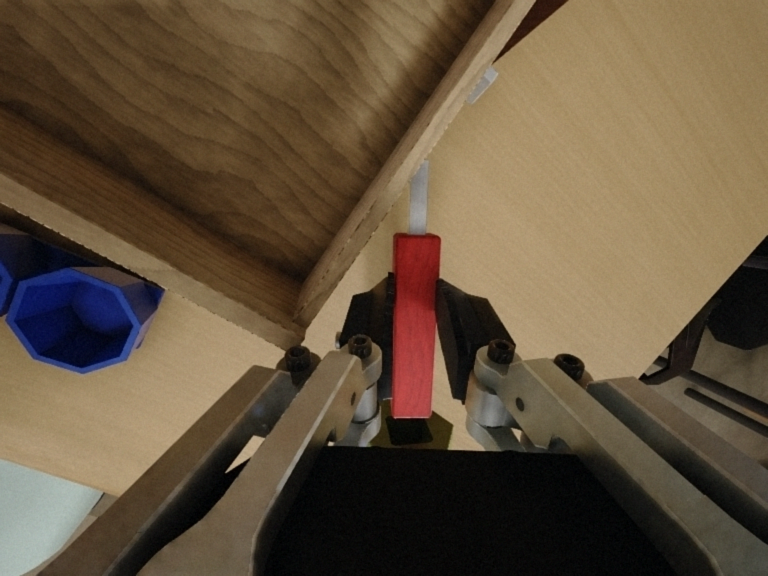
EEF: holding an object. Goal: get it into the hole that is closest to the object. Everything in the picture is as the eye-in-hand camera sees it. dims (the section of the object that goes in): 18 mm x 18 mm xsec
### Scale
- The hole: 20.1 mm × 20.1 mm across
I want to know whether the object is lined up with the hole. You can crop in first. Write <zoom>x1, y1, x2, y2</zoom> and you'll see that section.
<zoom>270, 270, 500, 500</zoom>
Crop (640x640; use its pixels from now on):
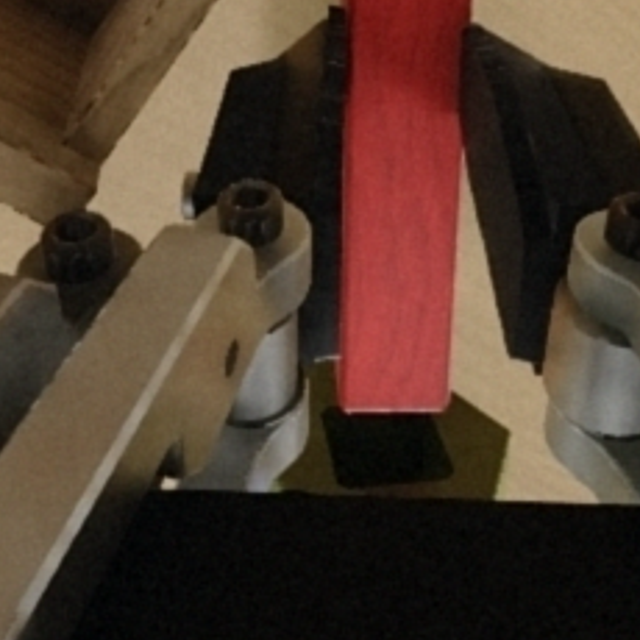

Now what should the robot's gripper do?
Twist the object 6° counterclockwise, as seen from its tail end. Then push it straight in.

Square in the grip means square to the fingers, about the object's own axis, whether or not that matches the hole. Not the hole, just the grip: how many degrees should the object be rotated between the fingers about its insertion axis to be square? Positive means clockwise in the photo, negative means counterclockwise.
5°

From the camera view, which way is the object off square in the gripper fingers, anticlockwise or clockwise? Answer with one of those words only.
anticlockwise

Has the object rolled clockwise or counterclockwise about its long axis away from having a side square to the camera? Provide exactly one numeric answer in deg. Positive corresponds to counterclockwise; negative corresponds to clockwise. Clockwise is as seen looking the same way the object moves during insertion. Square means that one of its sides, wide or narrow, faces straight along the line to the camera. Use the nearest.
+9

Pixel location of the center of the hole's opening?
(384,441)

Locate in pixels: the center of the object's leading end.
(388,382)

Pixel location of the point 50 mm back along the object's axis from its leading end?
(398,105)

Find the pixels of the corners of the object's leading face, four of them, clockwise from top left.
(332,352), (430,350), (450,416), (339,418)

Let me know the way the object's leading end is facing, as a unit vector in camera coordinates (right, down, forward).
[-0.01, 0.97, 0.25]

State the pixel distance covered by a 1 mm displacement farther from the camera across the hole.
4.0

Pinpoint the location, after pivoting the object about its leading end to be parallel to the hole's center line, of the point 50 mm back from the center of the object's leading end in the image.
(402,107)

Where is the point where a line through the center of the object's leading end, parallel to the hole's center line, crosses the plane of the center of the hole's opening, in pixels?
(385,441)
